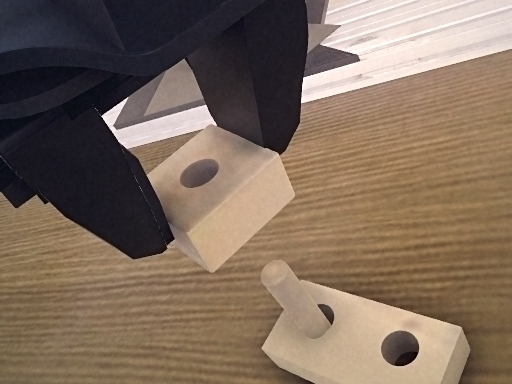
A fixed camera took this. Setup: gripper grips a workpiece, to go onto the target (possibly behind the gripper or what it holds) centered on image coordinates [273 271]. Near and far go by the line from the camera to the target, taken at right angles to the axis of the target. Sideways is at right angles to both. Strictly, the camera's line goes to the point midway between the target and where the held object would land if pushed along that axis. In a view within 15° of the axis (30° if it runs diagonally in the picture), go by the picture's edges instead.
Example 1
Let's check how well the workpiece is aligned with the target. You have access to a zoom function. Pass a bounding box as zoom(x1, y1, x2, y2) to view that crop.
zoom(100, 100, 340, 340)
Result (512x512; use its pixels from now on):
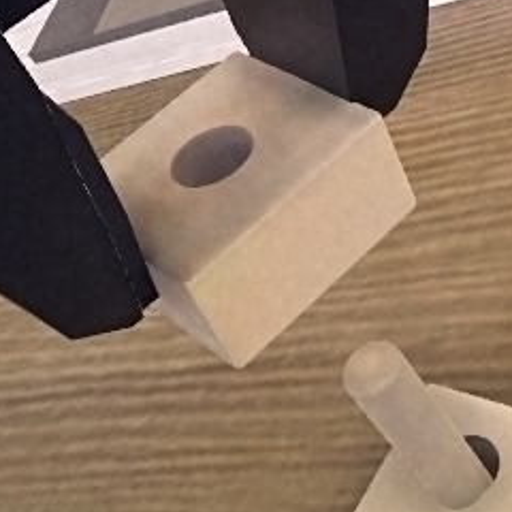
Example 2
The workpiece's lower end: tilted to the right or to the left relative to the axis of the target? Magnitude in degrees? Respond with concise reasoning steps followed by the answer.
Lower end at (260, 241)
10 mm back along its center line: (229, 184)
If it were straight, that would be at (220, 189)
The difference has a component of 10.3 px to the right
At about 8.42 px/mm, that's 10.3 / 8.42 = 1.2 mm
Its tail end leans asin(1.2 / 10) = 7° that way, so its lower end points to the left
Answer: Left, 7°
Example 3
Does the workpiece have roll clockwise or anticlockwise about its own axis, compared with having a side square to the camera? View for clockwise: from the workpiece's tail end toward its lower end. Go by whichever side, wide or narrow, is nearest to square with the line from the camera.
Anticlockwise
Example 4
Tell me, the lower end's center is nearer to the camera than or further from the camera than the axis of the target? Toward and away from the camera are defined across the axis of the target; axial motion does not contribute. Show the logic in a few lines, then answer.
Lower end at (260, 241), target at (369, 366)
Gap along the axis ≈ 27.5 mm
Pushed straight on, it lands at (355, 362)
Its miss has a component of 12.1 px further from the camera
Scale that way ≈ 5.26 px/mm
Offset = 12.1 / 5.26 = 2.3 mm
Answer: Further
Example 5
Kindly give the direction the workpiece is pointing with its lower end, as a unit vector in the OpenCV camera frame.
[0.33, 0.70, 0.63]
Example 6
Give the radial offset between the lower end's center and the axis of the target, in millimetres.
2.6 mm
